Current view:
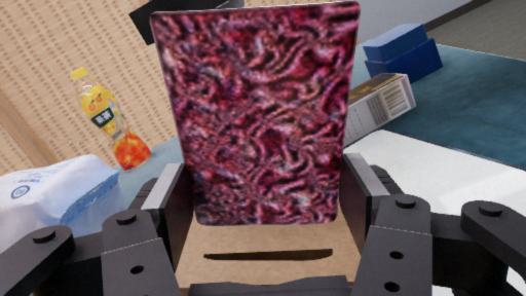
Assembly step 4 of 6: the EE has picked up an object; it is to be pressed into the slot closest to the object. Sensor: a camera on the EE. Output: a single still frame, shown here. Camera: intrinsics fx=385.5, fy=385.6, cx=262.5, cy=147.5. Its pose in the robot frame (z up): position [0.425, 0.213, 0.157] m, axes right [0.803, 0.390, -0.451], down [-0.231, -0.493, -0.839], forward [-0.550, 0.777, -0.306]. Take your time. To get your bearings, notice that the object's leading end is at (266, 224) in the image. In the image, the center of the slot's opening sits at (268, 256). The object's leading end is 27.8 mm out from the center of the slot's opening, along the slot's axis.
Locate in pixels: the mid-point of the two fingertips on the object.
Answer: (265, 185)

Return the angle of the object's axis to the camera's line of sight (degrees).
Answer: 40

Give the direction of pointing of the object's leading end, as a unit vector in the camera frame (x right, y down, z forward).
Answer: [0.04, 0.77, 0.63]

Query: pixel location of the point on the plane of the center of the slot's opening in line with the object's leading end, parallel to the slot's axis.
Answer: (270, 271)

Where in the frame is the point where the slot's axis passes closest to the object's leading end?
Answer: (265, 210)

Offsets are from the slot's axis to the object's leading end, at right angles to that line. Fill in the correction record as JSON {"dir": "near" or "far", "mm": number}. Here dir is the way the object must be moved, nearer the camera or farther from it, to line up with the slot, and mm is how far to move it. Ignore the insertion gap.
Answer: {"dir": "far", "mm": 8.7}

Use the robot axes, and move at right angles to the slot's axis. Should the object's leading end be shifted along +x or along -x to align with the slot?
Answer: -x

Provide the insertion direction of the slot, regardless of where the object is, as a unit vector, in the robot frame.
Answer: [-0.44, 0.00, -0.90]

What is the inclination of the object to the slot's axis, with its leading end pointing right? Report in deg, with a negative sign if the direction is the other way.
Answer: 0

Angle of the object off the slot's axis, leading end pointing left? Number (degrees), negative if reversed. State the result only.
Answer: 0

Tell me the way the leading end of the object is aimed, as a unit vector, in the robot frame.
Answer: [-0.49, 0.13, -0.86]

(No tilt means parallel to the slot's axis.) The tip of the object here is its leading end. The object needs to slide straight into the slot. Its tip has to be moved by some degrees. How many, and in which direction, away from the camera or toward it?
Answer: 8 degrees, toward the camera.

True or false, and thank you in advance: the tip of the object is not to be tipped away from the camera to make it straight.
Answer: True

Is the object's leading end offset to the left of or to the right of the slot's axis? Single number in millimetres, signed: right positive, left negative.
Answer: 0.4

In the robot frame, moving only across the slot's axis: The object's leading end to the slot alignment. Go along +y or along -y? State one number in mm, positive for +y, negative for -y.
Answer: 7.7
